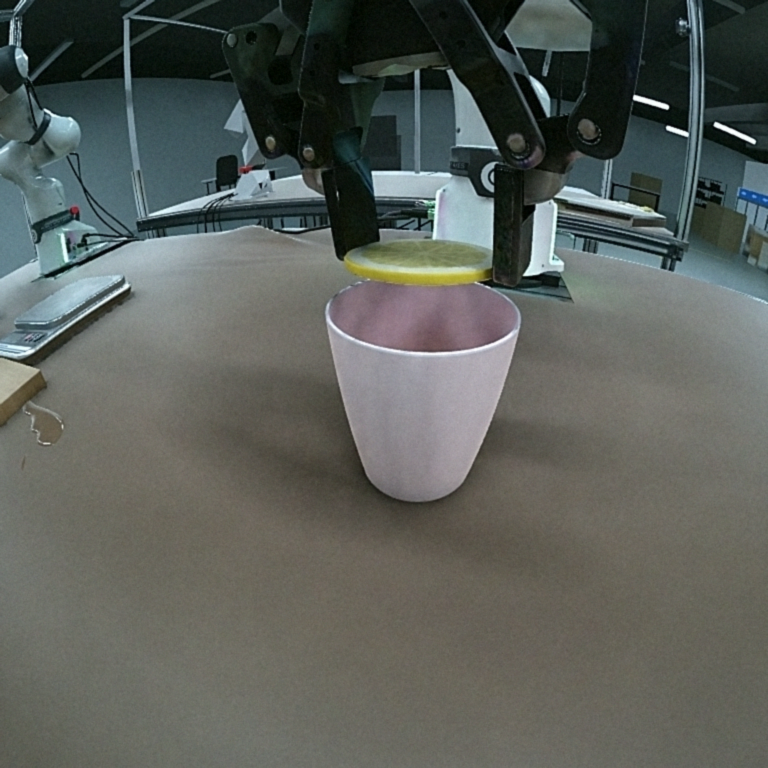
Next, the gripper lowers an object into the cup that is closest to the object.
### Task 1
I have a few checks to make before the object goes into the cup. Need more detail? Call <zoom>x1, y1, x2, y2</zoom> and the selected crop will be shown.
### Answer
<zoom>260, 170, 570, 480</zoom>
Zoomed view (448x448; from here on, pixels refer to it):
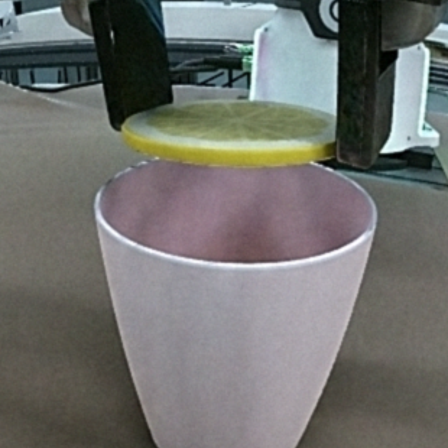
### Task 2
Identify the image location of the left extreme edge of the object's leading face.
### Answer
(124, 133)
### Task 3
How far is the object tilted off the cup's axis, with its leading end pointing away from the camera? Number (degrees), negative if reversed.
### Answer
-2.7
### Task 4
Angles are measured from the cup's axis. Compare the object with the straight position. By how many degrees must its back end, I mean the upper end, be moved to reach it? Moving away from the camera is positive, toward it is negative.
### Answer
-2.7°
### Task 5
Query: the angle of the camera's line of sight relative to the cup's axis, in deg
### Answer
66.8°
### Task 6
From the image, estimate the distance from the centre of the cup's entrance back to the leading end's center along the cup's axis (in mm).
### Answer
17 mm
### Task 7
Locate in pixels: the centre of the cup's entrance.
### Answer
(236, 194)
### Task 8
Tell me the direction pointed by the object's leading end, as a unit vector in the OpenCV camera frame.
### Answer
[0.03, 0.84, 0.54]
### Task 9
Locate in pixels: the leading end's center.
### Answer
(237, 133)
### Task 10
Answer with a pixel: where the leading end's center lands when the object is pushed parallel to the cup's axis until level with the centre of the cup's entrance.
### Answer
(235, 193)
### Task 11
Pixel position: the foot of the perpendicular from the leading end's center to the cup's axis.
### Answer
(238, 134)
